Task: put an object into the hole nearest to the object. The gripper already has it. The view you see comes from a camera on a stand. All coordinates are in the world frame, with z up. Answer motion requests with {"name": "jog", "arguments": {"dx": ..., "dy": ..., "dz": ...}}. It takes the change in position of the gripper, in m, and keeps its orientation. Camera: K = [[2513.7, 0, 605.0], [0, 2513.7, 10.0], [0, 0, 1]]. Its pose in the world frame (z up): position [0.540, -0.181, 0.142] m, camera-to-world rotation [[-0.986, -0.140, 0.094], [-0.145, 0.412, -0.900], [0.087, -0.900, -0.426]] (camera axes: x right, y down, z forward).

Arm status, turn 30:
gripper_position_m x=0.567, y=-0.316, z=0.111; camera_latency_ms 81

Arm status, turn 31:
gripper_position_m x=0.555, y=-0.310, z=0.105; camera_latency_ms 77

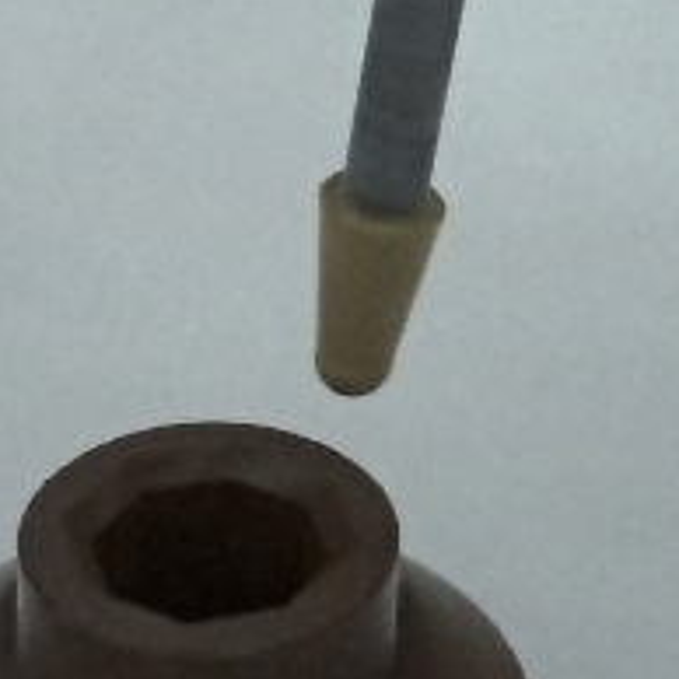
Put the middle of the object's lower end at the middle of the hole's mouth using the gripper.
{"name": "jog", "arguments": {"dx": 0.006, "dy": 0.008, "dz": -0.006}}
